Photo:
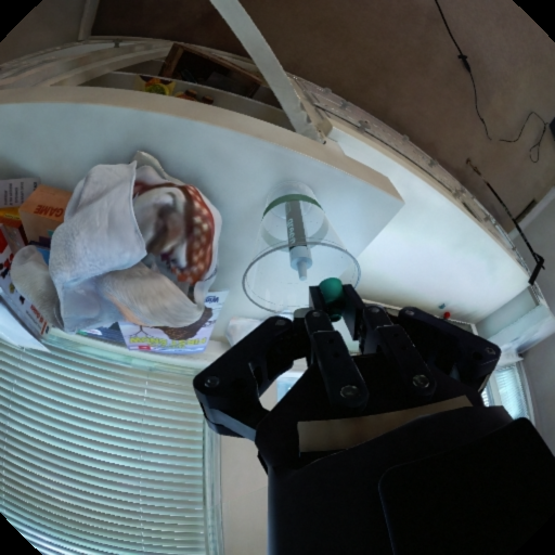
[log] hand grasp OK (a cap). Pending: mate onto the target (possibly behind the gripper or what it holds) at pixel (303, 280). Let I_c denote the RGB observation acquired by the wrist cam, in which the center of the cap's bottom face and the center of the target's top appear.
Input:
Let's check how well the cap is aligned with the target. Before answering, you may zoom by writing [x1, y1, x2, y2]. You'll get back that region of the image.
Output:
[270, 240, 380, 350]
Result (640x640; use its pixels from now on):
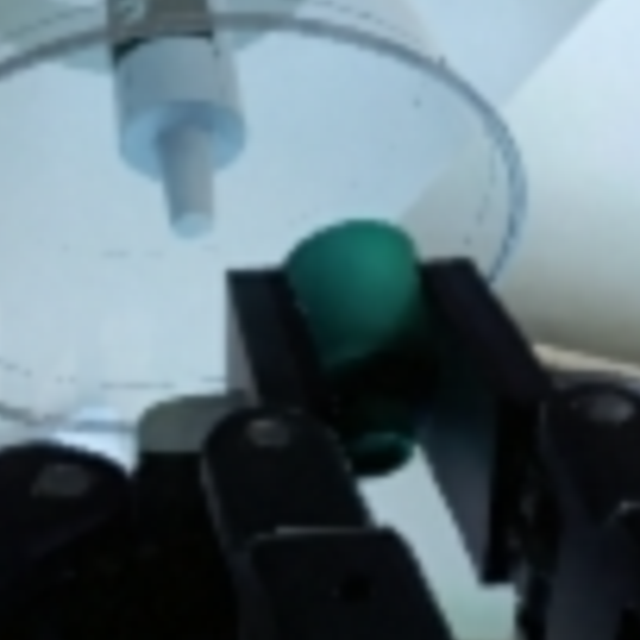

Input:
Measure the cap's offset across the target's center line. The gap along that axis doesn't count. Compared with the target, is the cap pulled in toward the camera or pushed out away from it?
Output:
Pulled in

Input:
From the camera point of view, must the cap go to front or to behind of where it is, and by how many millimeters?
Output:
To behind, 6.3 mm

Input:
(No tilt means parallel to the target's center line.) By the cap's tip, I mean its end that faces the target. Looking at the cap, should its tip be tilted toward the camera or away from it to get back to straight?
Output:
toward

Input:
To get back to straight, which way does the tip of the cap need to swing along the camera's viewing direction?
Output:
Toward the camera
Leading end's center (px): [346, 265]
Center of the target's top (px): [194, 234]
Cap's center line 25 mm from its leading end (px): [369, 438]
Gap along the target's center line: 13.0 mm
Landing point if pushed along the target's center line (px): [329, 181]
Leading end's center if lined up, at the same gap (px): [205, 317]
